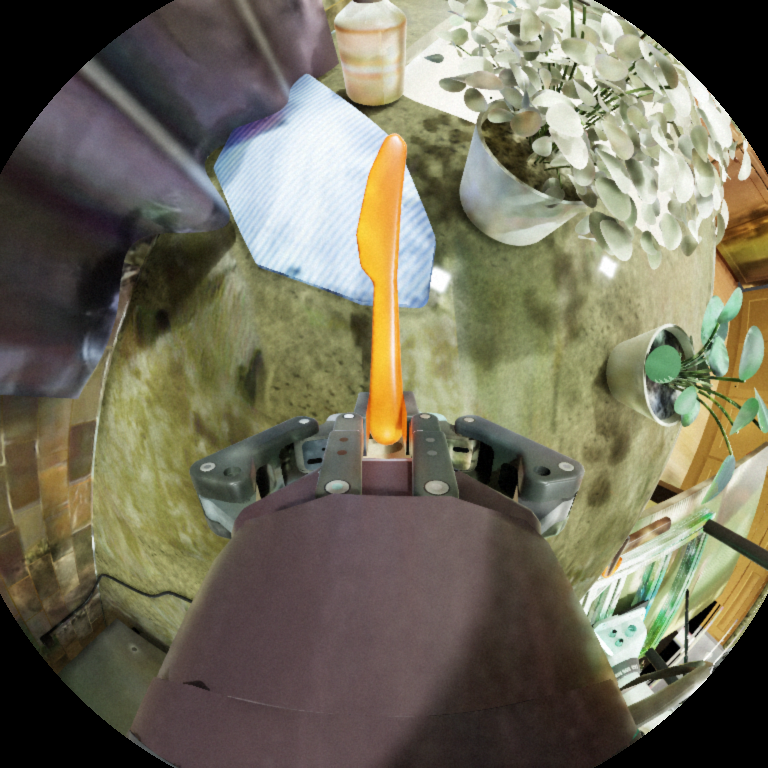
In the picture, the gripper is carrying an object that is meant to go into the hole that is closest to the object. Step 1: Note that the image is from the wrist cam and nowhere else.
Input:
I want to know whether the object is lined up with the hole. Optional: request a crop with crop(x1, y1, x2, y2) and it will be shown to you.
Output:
crop(290, 320, 470, 500)
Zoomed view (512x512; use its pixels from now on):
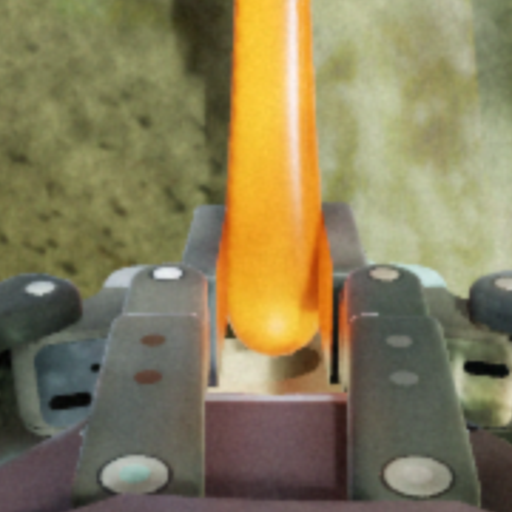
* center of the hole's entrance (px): [269, 364]
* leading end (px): [276, 352]
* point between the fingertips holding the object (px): [274, 252]
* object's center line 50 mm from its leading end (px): [268, 133]
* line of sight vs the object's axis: 55°
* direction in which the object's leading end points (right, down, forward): [0.03, 0.92, 0.40]
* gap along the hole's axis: 1.9 mm
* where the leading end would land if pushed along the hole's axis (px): [277, 360]
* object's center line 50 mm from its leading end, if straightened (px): [244, 132]

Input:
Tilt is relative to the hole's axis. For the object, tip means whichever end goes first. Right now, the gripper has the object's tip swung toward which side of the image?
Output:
Left

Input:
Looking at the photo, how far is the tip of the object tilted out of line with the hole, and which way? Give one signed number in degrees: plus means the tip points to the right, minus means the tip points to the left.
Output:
-5°

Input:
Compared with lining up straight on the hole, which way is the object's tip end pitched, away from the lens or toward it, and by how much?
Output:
Away from the lens, 2°

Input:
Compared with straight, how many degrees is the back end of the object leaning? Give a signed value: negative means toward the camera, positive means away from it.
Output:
-2°
